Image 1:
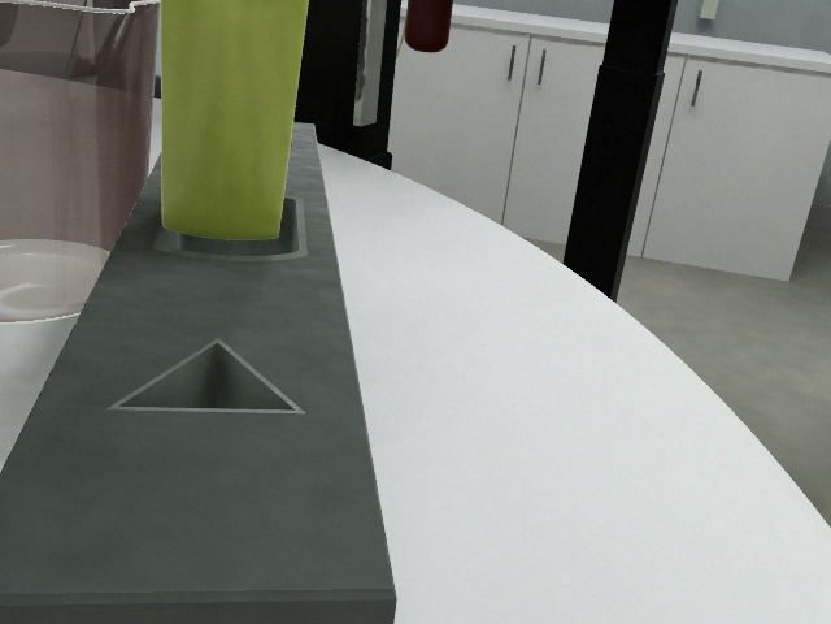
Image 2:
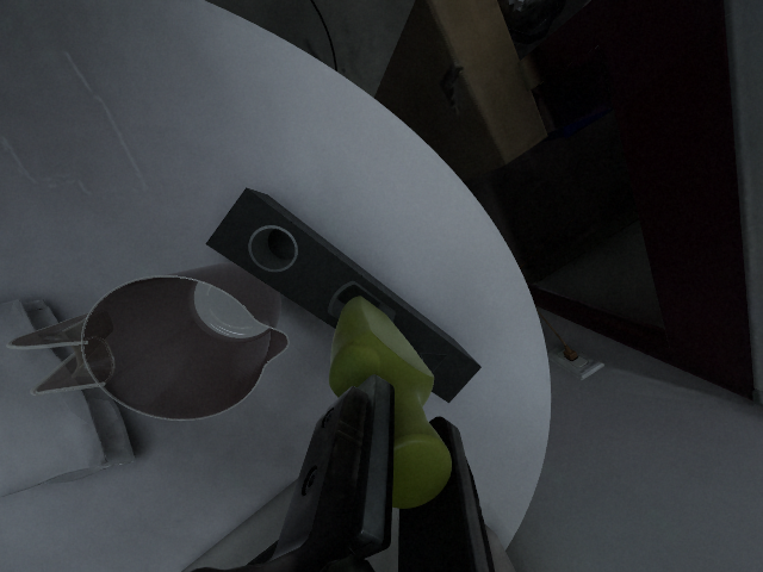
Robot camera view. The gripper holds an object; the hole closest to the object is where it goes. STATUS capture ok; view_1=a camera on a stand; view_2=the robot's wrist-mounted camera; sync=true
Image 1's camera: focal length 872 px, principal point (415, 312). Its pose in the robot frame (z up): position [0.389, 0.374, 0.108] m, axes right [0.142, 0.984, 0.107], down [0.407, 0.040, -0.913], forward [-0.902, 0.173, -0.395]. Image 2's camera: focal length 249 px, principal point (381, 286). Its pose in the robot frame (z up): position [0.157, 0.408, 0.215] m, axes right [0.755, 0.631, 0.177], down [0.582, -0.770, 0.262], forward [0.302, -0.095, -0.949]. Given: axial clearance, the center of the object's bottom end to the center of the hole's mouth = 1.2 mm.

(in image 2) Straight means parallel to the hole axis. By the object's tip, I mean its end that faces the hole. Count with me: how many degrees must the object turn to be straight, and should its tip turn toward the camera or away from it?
3.5 degrees, toward the camera.
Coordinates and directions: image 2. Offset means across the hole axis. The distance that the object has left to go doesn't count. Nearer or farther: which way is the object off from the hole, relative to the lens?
Farther
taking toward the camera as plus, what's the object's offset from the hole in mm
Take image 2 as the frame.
-4 mm
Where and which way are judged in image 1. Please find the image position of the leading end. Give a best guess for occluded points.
(224, 218)
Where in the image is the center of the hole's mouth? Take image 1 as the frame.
(235, 220)
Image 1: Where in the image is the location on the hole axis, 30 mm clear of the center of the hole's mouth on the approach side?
(239, 73)
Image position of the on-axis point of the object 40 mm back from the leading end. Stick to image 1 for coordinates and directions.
(237, 14)
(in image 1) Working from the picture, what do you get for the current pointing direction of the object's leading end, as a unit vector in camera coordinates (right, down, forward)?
[-0.14, 0.93, 0.35]
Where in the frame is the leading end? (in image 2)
(364, 317)
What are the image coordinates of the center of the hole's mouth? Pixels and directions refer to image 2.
(362, 312)
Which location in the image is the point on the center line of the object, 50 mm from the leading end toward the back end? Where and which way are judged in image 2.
(373, 349)
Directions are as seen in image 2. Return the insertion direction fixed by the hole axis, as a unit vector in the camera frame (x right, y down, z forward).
[-0.18, -0.26, 0.95]
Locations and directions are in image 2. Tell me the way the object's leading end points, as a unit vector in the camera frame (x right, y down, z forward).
[-0.17, -0.20, 0.96]
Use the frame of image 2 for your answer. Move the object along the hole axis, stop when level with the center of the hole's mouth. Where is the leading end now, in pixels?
(363, 316)
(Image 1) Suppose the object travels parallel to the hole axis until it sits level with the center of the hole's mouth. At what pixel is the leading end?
(224, 224)
